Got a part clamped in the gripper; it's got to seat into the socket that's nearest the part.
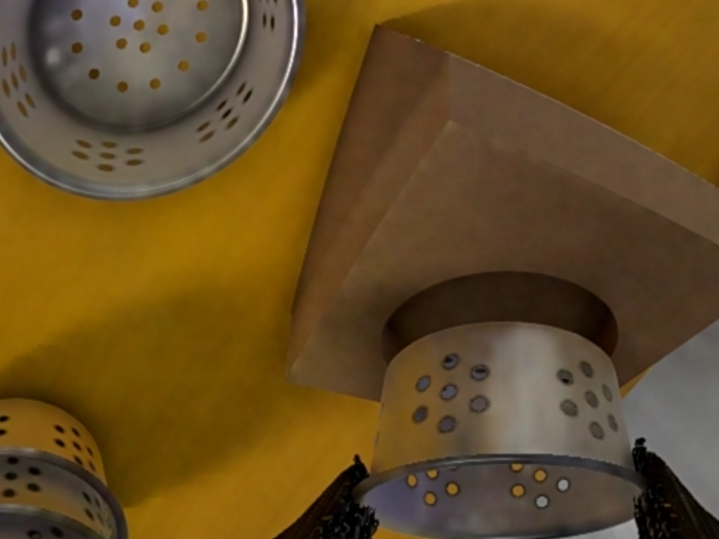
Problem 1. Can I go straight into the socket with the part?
Not yet. Tilt the part's tail end 4.7° toward the camera, pivoting on its leading end. Move the part 6.3 mm away from the camera. Then slide it straight in.
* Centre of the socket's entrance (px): (499, 346)
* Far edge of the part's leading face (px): (503, 419)
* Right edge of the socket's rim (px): (617, 340)
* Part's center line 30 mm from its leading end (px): (502, 486)
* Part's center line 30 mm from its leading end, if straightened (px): (506, 482)
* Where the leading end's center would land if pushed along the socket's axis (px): (497, 334)
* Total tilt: 5.0°
